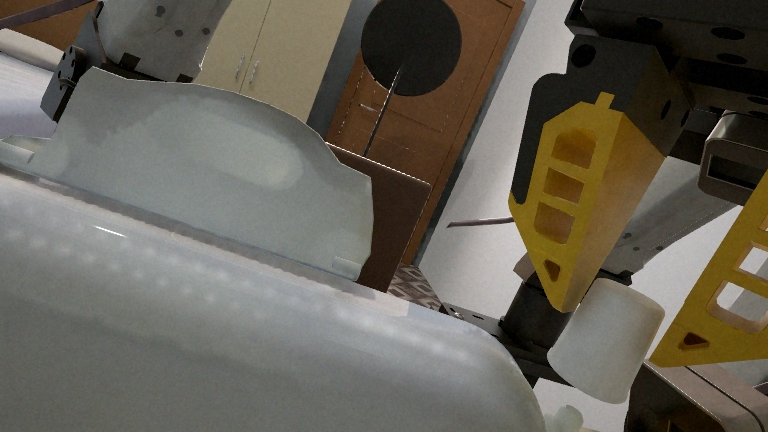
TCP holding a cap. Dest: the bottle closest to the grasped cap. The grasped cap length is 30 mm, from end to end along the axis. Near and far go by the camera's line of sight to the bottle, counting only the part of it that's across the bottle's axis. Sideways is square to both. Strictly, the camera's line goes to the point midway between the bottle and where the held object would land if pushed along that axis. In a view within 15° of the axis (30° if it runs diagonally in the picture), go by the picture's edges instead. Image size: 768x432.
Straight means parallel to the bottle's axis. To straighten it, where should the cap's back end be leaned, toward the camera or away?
It should be leaned away from the camera.
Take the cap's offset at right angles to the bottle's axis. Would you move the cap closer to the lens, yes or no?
Yes
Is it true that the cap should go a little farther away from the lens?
No
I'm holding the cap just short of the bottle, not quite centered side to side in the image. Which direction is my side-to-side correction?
Rightward.
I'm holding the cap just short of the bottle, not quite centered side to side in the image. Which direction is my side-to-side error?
Leftward.
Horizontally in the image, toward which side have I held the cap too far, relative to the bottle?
The left.
